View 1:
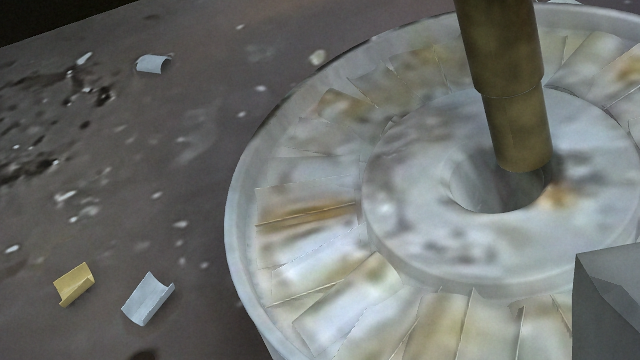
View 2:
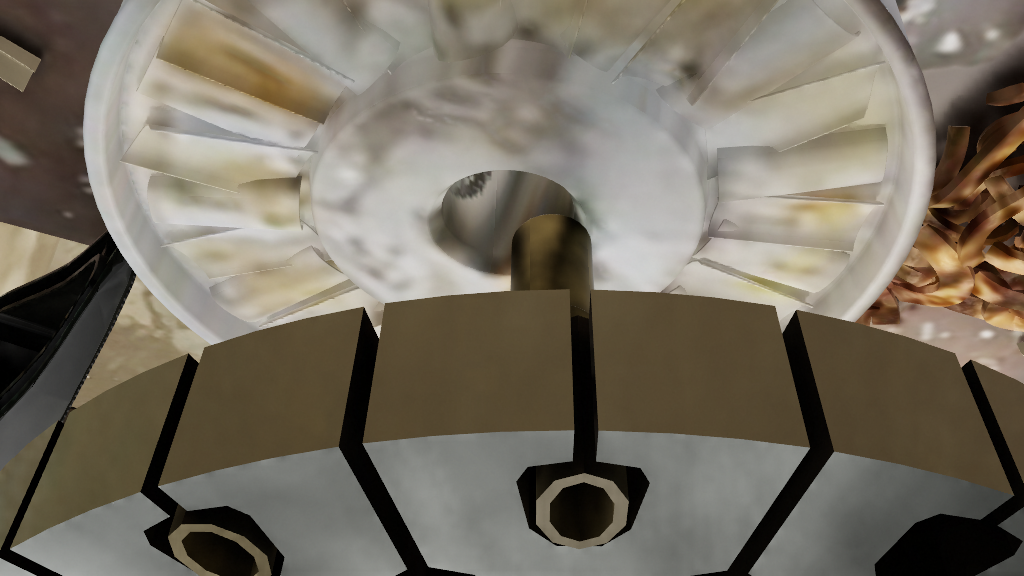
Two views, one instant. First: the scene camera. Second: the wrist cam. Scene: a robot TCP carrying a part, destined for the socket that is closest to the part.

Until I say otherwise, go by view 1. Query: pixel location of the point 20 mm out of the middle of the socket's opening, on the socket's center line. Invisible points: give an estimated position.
(488, 108)

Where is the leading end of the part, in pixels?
(524, 155)

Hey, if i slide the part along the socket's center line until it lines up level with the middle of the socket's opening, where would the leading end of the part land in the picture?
(524, 159)

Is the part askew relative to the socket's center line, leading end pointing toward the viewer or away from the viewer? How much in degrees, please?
7.0° toward

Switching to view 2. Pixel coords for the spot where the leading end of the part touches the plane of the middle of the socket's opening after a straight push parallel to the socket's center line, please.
(551, 237)

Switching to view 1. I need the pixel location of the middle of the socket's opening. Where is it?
(494, 171)

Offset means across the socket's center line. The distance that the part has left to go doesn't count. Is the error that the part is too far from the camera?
Yes

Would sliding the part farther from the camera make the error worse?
Yes

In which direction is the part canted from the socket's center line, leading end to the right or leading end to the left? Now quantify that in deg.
6.0° right

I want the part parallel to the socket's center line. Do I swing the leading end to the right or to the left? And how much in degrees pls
6.0° left

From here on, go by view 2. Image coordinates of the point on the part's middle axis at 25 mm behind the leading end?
(553, 354)

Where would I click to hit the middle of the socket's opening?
(507, 226)

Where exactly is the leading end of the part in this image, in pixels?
(551, 244)

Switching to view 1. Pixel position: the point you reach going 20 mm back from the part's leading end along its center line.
(510, 84)

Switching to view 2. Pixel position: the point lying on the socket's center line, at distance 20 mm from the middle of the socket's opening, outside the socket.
(503, 325)

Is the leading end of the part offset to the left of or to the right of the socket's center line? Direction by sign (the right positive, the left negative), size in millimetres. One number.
7.3

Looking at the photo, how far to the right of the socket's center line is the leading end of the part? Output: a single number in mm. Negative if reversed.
7.3

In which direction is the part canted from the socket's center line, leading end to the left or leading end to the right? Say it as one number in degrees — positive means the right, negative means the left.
-0.5

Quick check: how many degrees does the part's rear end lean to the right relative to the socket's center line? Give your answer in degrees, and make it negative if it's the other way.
0.5
